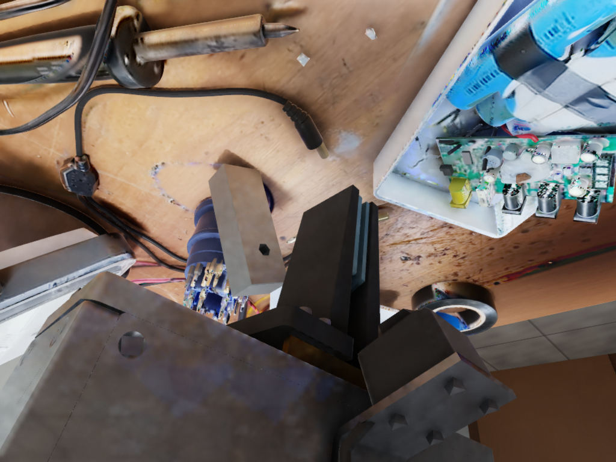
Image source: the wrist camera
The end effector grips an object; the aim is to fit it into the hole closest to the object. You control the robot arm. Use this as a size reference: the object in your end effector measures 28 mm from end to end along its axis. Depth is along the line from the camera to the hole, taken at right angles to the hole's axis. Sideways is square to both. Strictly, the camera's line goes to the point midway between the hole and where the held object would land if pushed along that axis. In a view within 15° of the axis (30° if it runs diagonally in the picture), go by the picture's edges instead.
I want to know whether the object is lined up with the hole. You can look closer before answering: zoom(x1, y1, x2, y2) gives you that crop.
zoom(230, 210, 330, 310)
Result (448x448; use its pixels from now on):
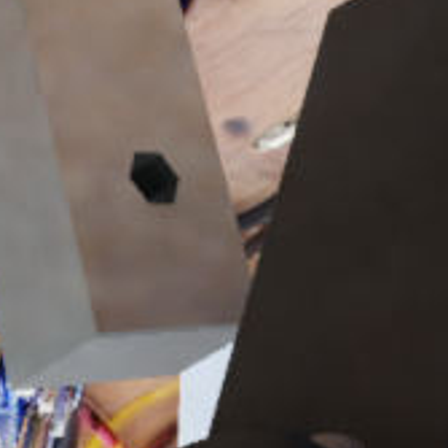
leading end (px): (254, 147)
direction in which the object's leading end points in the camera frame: [-0.68, 0.35, 0.64]

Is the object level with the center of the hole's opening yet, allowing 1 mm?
no
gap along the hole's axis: 21.4 mm
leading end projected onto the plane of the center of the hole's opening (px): (151, 219)

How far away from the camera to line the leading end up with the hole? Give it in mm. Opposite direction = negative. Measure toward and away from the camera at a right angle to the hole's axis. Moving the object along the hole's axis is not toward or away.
4.4
